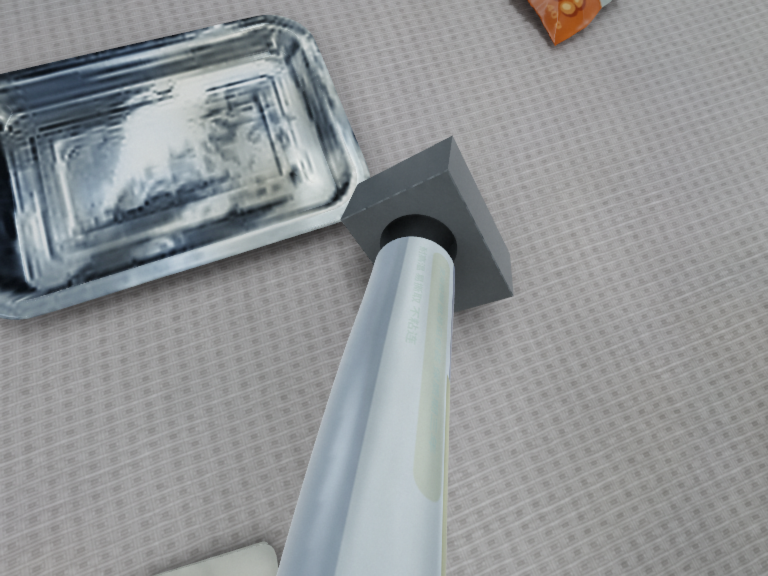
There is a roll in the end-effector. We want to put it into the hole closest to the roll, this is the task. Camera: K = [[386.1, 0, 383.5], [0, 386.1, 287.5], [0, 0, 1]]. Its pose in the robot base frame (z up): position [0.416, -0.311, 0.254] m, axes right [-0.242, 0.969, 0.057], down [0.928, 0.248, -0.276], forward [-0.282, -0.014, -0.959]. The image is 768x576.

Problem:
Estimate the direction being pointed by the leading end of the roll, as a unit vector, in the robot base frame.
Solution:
[-0.81, -0.01, -0.59]
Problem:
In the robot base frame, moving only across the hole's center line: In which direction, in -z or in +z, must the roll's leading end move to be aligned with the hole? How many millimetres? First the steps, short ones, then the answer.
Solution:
Move right ≈ -0.2 mm, along [-0.04, 1.00, 0.07]
Move away from the camera ≈ 0.1 mm, along [0.50, 0.08, -0.86]
z: -0.2 × 0.07 + 0.1 × -0.86 = -0.1 mm
Final answer: 0.1 mm -z
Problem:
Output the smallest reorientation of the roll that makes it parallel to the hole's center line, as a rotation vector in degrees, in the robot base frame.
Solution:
[0, 6, -1]
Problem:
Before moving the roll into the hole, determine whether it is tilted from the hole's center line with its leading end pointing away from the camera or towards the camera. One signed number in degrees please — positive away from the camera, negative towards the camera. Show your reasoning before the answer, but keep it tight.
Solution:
Leading end at (414, 269)
50 mm back along its center line: (402, 343)
If it were straight, that would be at (398, 351)
The difference has a component of 8.4 px towards the camera
At about 1.64 px/mm, that's 8.4 / 1.64 = 5.1 mm
Its tail end leans asin(5.1 / 50) = 6° that way, so its leading end points away from the camera
Final answer: +6
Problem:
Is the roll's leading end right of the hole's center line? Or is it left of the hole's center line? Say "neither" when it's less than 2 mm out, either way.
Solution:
neither
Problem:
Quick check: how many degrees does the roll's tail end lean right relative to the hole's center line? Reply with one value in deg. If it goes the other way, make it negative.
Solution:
+1
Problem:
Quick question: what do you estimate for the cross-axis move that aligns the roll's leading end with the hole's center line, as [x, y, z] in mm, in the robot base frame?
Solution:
[0.0, -0.2, -0.1]
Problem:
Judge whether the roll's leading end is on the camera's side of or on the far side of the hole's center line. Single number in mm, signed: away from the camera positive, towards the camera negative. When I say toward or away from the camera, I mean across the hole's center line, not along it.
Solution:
-0.1
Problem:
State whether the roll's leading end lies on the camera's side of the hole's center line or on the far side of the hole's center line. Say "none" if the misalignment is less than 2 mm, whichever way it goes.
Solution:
none
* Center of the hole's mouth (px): (418, 247)
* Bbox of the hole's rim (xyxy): [380, 214, 457, 277]
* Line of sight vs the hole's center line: 37°
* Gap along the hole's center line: 17.9 mm
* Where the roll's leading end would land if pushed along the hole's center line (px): (418, 247)
